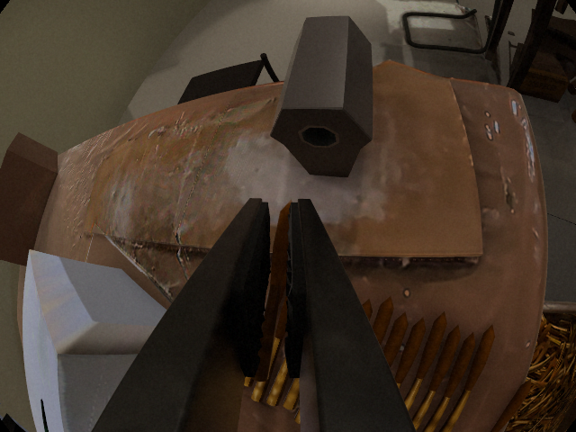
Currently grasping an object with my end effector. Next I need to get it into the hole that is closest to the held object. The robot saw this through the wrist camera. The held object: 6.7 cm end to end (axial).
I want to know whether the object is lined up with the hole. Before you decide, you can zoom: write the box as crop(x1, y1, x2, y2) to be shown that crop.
crop(210, 90, 410, 290)
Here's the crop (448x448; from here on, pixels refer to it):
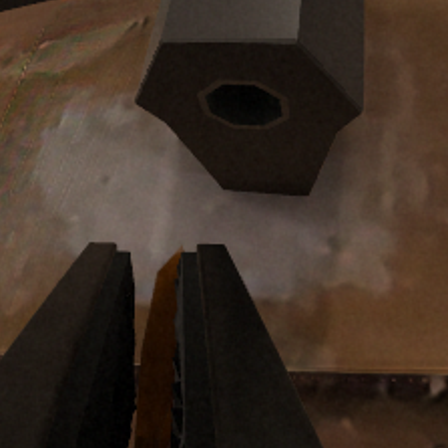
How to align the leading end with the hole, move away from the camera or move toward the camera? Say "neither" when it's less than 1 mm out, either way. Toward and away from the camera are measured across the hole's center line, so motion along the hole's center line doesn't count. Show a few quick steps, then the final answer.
Leading end at (181, 244), hole at (244, 106)
Gap along the axis ≈ 21.6 mm
Pushed straight in, it lands at (204, 125)
Its miss has a component of 25.6 px away from the camera
Scale that way ≈ 3.1 px/mm
Offset = 25.6 / 3.1 = 8.3 mm
=> toward
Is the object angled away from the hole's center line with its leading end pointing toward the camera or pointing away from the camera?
toward
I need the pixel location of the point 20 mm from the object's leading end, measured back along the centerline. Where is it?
(159, 372)
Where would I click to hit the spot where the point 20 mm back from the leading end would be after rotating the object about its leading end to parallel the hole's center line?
(158, 371)
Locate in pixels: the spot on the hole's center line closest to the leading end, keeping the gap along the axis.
(223, 235)
